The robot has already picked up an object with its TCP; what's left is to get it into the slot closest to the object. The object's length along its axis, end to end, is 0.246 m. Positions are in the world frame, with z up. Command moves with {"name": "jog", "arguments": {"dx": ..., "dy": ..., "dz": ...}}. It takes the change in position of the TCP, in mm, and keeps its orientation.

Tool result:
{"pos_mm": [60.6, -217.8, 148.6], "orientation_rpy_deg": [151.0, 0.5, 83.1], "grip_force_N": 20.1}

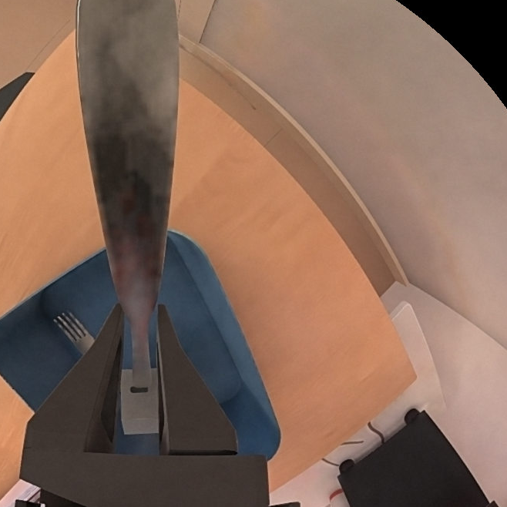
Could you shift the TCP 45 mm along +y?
{"name": "jog", "arguments": {"dx": 0.0, "dy": 45.0, "dz": 0.0}}

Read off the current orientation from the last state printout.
[151.0, 0.5, 83.1]
